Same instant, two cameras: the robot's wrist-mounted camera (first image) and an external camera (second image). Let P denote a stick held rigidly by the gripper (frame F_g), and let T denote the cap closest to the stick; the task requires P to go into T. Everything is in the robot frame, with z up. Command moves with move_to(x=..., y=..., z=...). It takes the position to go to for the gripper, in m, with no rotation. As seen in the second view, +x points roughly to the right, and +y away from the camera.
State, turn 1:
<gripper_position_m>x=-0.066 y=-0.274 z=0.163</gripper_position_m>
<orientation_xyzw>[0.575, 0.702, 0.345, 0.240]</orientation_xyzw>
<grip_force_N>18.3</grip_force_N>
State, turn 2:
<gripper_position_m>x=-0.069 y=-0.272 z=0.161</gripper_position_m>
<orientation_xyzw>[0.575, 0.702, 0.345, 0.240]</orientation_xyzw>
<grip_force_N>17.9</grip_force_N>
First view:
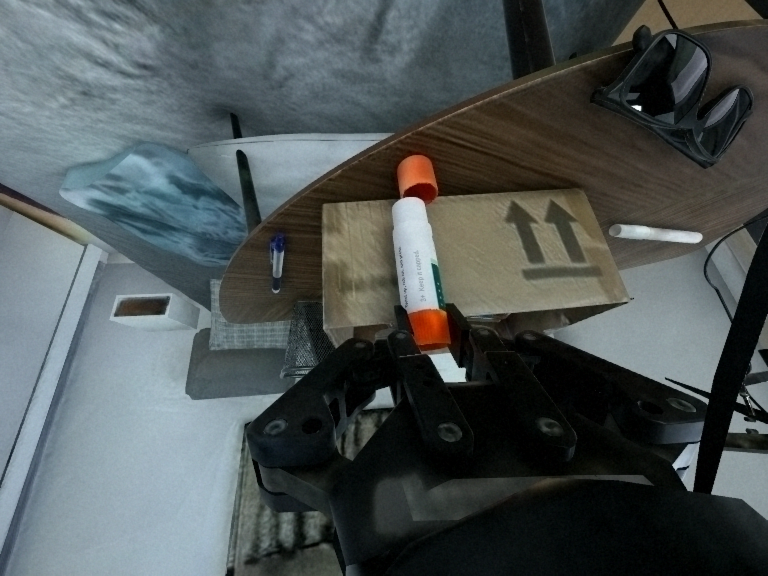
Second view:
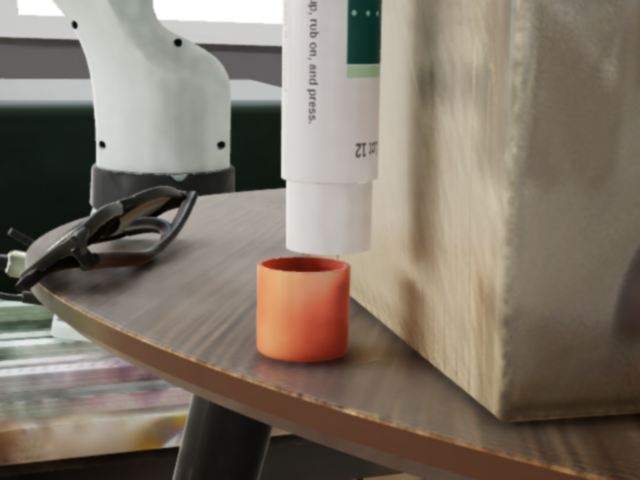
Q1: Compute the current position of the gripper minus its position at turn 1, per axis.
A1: x=-0.003 y=0.002 z=-0.002

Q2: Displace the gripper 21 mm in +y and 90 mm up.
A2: move_to(x=-0.069, y=-0.251, z=0.251)
